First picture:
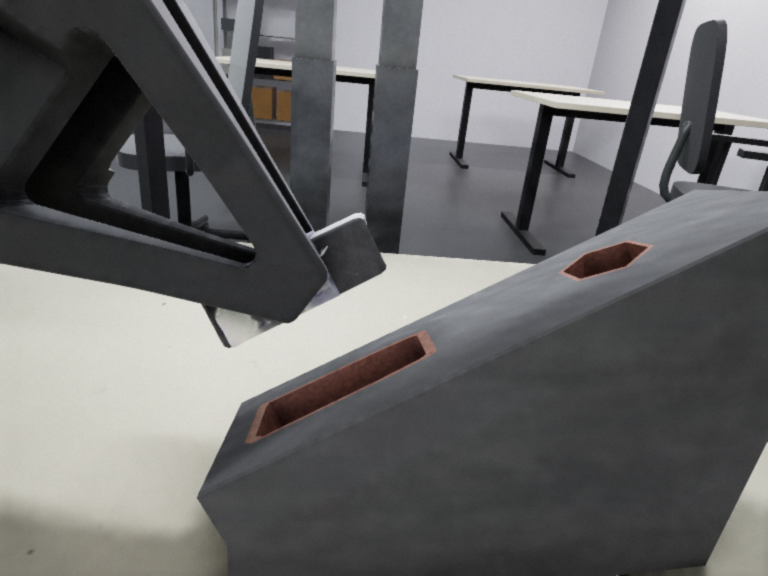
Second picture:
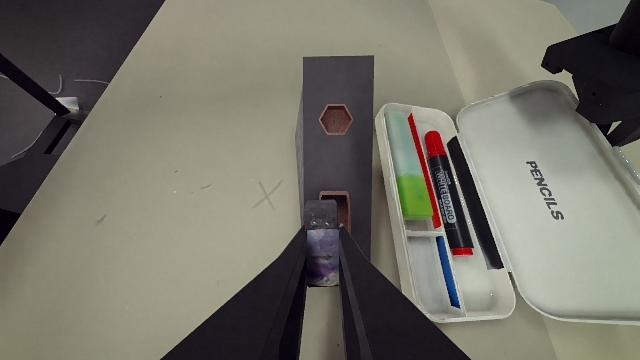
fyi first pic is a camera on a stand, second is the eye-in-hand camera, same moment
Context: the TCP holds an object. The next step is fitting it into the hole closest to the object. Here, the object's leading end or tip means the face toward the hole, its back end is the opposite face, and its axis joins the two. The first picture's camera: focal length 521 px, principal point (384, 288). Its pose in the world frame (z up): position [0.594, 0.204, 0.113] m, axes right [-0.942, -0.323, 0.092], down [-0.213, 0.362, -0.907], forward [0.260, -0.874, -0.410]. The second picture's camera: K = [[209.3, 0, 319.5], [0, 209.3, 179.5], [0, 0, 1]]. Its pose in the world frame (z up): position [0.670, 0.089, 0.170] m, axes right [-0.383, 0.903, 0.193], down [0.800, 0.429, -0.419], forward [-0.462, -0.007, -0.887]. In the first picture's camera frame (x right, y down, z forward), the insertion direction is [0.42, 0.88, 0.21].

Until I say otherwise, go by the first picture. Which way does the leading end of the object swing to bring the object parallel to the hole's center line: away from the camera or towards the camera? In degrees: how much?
0°
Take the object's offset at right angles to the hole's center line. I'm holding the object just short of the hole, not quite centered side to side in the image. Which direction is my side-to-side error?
Rightward.
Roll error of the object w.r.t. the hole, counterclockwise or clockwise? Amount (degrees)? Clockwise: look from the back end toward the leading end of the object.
Counterclockwise, 1°
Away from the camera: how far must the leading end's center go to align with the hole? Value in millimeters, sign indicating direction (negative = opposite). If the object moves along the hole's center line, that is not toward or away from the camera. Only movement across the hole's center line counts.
-7
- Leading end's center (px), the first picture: (309, 303)
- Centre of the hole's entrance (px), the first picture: (341, 383)
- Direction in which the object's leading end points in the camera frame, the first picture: [0.42, 0.88, 0.21]
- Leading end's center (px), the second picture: (323, 236)
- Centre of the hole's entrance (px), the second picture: (335, 227)
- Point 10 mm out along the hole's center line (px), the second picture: (335, 232)
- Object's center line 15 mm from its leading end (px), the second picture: (323, 247)
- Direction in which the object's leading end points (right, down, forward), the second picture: [0.04, -0.07, 1.00]
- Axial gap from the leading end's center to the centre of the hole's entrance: 19 mm
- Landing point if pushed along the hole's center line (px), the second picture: (324, 226)
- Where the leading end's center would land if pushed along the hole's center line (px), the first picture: (344, 371)
